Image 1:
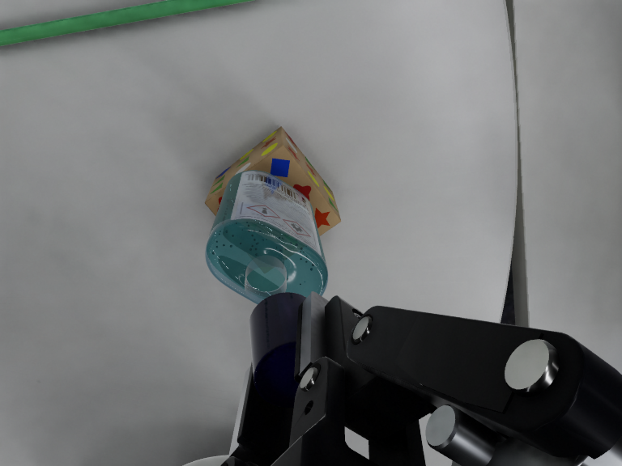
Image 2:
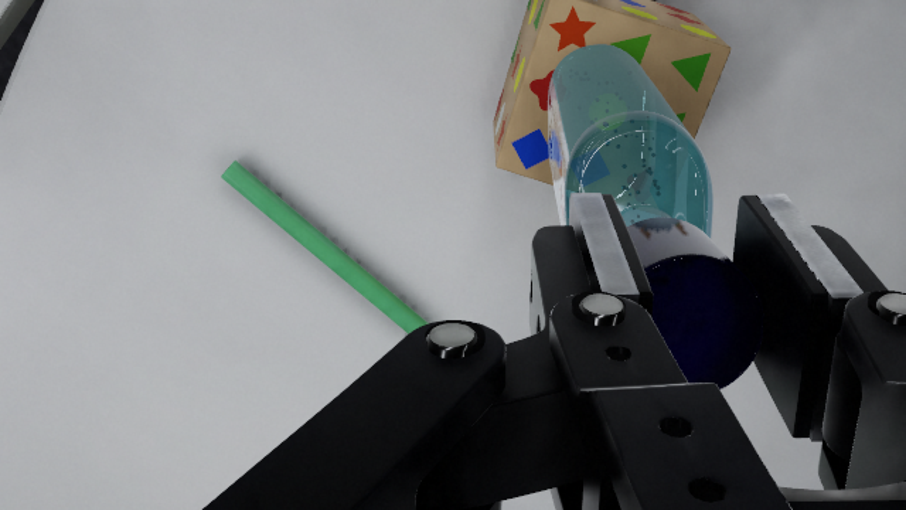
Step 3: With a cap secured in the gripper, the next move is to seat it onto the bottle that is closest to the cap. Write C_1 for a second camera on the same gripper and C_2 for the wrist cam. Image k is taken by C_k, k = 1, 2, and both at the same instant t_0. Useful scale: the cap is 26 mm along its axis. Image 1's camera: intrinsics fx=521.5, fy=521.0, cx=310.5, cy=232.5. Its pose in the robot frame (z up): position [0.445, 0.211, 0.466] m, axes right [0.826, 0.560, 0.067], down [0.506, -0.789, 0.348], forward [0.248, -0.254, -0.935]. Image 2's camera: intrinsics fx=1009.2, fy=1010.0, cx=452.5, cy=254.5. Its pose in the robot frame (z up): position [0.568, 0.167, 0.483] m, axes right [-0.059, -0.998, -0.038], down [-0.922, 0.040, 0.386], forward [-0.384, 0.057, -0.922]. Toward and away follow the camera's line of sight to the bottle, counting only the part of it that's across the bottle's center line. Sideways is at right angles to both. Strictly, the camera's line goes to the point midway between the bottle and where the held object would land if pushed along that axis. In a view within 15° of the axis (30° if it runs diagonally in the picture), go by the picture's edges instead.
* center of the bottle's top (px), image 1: (265, 274)
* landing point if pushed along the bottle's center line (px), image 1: (282, 278)
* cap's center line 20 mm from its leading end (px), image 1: (292, 362)
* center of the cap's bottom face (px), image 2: (658, 279)
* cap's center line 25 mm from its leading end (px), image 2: (686, 326)
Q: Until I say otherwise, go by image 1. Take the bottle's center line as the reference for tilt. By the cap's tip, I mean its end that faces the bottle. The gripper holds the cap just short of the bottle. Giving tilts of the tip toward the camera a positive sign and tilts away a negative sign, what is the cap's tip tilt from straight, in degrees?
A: +5°
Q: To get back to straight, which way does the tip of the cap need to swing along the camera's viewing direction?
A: Away from the camera
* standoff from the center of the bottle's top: 32 mm
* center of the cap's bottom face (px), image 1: (284, 321)
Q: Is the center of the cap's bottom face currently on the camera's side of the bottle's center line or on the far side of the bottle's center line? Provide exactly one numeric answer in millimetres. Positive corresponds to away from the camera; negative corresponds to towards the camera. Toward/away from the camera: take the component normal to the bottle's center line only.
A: 2
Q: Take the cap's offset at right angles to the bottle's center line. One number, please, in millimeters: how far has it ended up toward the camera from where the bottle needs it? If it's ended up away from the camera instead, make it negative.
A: -2 mm
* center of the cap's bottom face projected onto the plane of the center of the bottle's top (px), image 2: (635, 214)
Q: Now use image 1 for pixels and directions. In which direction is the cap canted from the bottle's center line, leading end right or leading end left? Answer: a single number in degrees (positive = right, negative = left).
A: -6
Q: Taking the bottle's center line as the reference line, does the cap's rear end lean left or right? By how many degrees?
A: right, 6°
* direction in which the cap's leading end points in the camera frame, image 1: [-0.16, -0.42, 0.89]
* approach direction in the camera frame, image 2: [0.04, -0.39, 0.92]
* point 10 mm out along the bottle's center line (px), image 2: (652, 261)
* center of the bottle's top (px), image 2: (645, 242)
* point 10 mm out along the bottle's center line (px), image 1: (265, 286)
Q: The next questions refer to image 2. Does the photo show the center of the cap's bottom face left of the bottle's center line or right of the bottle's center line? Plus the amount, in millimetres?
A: 0 mm
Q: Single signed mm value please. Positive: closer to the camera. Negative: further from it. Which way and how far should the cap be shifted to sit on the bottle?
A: -7
